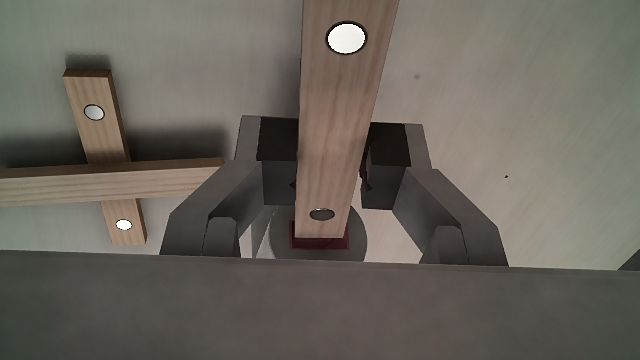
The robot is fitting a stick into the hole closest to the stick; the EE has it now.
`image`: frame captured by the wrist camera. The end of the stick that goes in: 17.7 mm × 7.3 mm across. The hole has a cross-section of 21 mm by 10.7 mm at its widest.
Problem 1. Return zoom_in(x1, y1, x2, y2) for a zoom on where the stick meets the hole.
zoom_in(260, 130, 430, 300)
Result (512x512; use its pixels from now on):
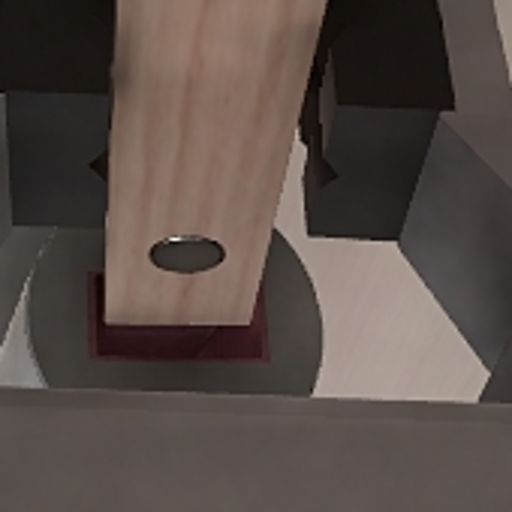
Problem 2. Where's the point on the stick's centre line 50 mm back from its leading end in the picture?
[207, 45]
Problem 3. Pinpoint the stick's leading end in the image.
[176, 298]
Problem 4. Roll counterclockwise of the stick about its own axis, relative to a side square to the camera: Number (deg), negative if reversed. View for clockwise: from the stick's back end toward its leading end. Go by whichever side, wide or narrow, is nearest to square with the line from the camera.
7
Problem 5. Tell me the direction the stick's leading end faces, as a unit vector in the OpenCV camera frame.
[-0.06, 0.55, 0.83]
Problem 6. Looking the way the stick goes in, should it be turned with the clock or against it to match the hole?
Against it
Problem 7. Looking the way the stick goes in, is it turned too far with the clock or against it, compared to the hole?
With it
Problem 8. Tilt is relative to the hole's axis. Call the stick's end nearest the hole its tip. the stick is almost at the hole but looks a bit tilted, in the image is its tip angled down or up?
its tip is angled down.
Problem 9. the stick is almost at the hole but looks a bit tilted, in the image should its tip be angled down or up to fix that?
its tip should be angled up.
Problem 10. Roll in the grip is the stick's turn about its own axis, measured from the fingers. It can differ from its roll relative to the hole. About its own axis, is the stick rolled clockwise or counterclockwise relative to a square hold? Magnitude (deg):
Counterclockwise, 1°
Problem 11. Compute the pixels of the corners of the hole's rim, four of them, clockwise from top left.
[94, 274], [255, 280], [262, 359], [97, 356]
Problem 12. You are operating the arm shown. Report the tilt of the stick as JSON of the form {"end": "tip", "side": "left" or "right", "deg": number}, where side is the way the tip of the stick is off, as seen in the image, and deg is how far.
{"end": "tip", "side": "right", "deg": 10}
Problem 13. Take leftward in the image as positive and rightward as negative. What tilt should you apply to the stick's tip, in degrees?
10°
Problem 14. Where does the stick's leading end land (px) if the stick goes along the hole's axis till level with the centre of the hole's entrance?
[165, 315]
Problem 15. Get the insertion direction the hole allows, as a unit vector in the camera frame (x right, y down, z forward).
[-0.24, 0.45, 0.86]
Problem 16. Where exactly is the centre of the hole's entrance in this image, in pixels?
[178, 317]
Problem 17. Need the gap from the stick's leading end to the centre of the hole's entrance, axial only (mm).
6 mm
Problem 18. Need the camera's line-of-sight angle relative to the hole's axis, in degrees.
24°
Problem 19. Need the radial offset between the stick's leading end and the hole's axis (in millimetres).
2 mm
